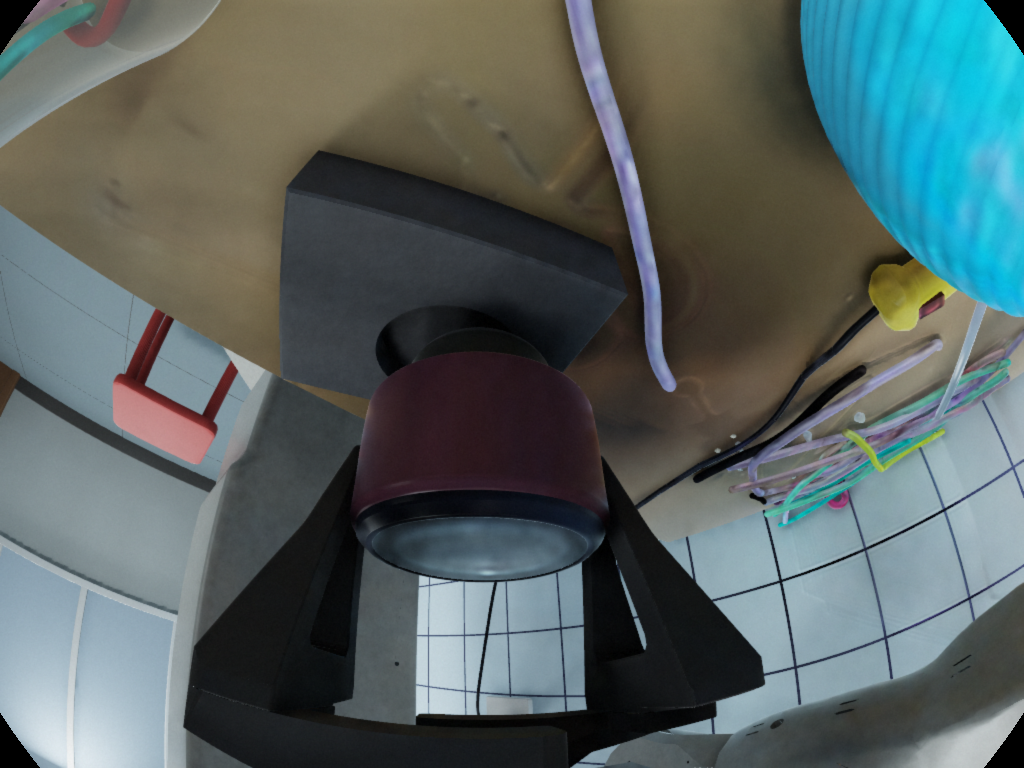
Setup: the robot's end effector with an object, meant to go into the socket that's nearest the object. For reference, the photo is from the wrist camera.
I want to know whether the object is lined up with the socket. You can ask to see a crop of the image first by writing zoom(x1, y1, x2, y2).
zoom(270, 200, 670, 600)
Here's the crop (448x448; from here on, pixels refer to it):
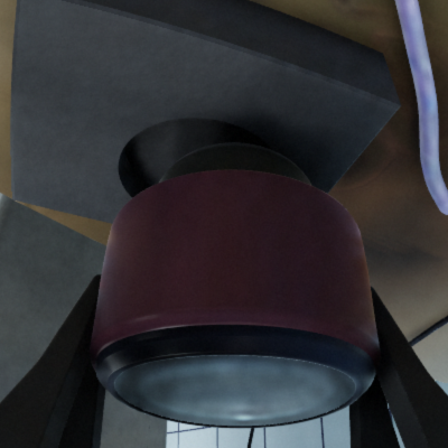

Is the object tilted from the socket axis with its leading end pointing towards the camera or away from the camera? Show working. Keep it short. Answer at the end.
Leading end at x=235, y=195
50 mm back along its center line: x=234, y=343
If it were straight, that would be at x=233, y=349
The difference has a component of 4.9 px towards the camera
At about 1.35 px/mm, that's 4.9 / 1.35 = 3.6 mm
Its tail end leans asin(3.6 / 50) = 4° that way, so its leading end points away from the camera
Answer: Away

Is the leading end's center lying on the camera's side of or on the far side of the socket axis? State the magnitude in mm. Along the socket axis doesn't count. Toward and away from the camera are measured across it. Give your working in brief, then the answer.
Leading end at x=235, y=195, socket at x=200, y=178
Gap along the axis ≈ 1.8 mm
Pushed straight in, it lands at x=235, y=190
Its miss has a component of 10.1 px away from the camera
Scale that way ≈ 2.06 px/mm
Offset = 10.1 / 2.06 = 4.9 mm
Answer: Far side, 4.9 mm

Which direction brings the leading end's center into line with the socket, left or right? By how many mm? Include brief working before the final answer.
Leading end at x=235, y=195, socket at x=200, y=178
Gap along the axis ≈ 1.8 mm
Pushed straight in, it lands at x=235, y=190
Its miss has a component of 36.3 px right
Scale that way ≈ 3.22 px/mm
Offset = 36.3 / 3.22 = 11.3 mm
Answer: Left, 11.3 mm

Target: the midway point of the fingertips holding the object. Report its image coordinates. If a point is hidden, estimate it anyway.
x=232, y=292

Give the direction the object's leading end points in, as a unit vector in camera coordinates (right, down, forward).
[-0.04, -0.75, 0.66]

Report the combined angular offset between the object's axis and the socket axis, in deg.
4°
